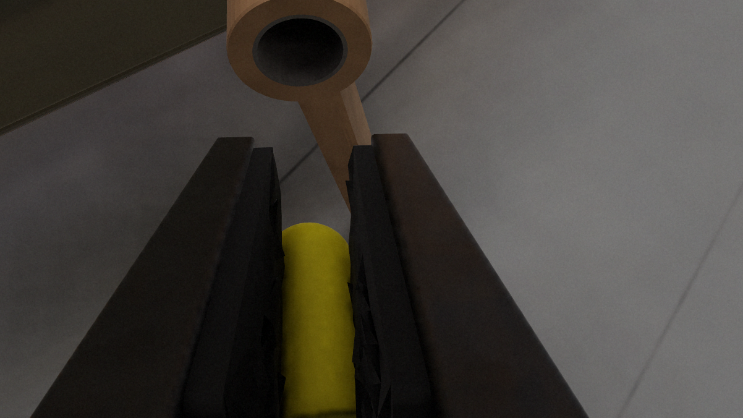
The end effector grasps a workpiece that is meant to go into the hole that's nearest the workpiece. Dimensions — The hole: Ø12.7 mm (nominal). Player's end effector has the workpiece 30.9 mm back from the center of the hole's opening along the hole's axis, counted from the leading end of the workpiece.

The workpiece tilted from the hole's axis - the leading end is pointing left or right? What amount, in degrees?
left, 2°
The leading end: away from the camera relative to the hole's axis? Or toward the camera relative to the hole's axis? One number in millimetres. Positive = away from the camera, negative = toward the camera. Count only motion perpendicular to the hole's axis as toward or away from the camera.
0
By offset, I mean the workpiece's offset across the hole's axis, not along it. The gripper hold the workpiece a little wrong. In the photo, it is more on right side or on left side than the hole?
Left side
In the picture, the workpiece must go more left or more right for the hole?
More right
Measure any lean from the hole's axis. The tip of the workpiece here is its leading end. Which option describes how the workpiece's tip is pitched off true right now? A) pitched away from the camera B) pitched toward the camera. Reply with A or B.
B
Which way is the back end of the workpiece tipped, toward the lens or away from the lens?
Away from the lens
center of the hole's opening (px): (300, 52)
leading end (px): (305, 228)
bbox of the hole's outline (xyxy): [257, 18, 343, 83]
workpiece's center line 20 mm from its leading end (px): (321, 391)
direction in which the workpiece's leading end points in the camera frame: [-0.12, -0.84, 0.53]
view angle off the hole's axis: 43°
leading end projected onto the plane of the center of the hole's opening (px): (293, 51)
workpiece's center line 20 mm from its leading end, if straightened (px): (315, 388)
